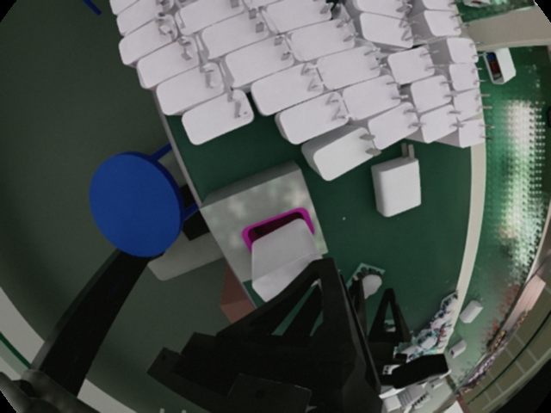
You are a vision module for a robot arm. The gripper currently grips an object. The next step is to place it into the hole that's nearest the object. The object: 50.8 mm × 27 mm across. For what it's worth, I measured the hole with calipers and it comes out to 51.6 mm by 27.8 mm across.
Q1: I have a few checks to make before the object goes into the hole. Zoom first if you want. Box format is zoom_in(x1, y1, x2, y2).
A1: zoom_in(220, 170, 350, 300)
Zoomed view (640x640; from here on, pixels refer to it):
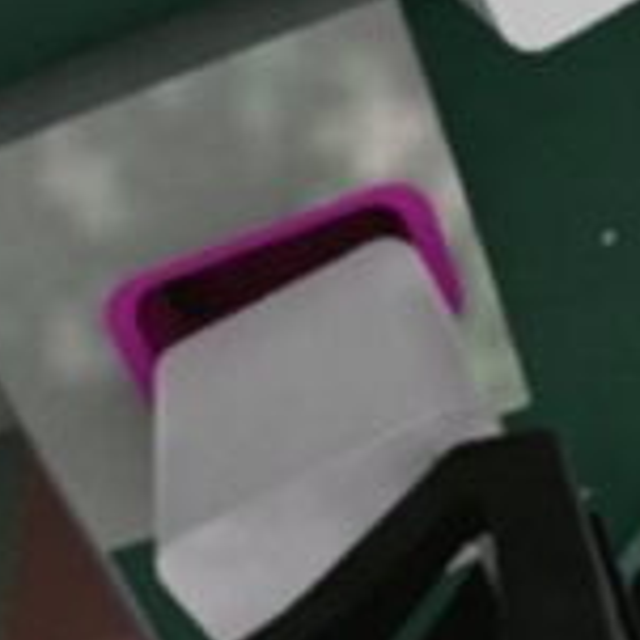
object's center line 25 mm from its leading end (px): (324, 435)
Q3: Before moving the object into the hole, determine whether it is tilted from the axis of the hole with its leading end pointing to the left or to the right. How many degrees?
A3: 0°
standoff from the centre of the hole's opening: 7.2 mm
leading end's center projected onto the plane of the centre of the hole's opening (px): (302, 332)
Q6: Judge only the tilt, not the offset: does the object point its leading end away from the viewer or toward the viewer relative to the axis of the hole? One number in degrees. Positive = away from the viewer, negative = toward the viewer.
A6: -1
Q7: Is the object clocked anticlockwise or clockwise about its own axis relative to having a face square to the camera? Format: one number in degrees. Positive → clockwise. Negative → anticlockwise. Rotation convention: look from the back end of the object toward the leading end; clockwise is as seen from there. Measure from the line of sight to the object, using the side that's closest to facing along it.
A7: -18
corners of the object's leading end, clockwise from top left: (142, 361), (402, 224), (466, 341), (220, 466)
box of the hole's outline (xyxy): [122, 193, 443, 417]
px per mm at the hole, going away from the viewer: 4.9
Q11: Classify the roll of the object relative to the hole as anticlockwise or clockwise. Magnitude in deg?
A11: 8° anticlockwise
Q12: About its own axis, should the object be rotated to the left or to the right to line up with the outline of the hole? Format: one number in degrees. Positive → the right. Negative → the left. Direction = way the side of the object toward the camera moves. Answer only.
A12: +8
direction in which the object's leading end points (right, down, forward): [-0.08, -0.38, 0.92]
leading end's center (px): (306, 352)
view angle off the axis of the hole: 29°
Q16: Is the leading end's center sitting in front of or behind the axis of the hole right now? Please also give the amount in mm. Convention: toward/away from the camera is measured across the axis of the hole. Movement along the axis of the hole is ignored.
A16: 5.0 mm behind
